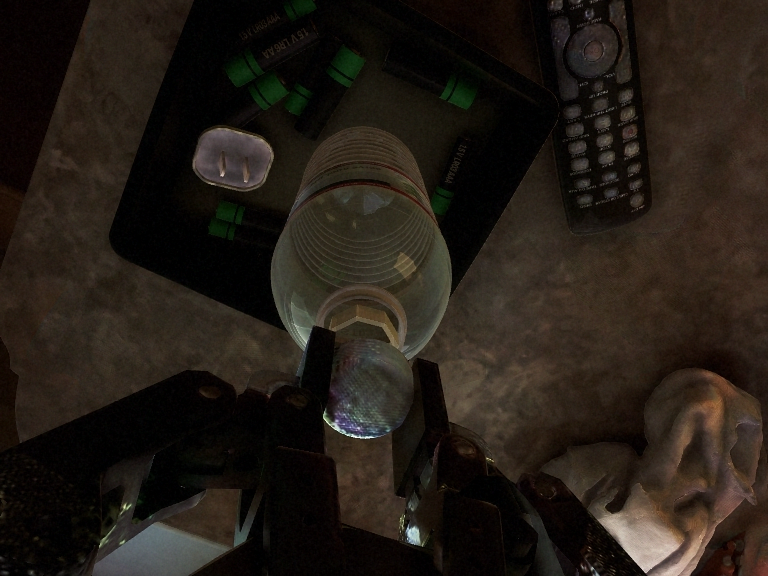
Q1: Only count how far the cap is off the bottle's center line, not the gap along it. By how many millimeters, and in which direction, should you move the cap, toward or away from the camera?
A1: 6.6 mm toward the camera
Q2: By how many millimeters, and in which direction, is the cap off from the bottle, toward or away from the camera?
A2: 6.6 mm away from the camera
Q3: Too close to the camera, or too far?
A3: Too far.
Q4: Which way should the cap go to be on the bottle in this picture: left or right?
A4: left
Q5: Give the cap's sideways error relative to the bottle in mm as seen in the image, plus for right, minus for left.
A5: +1.3 mm
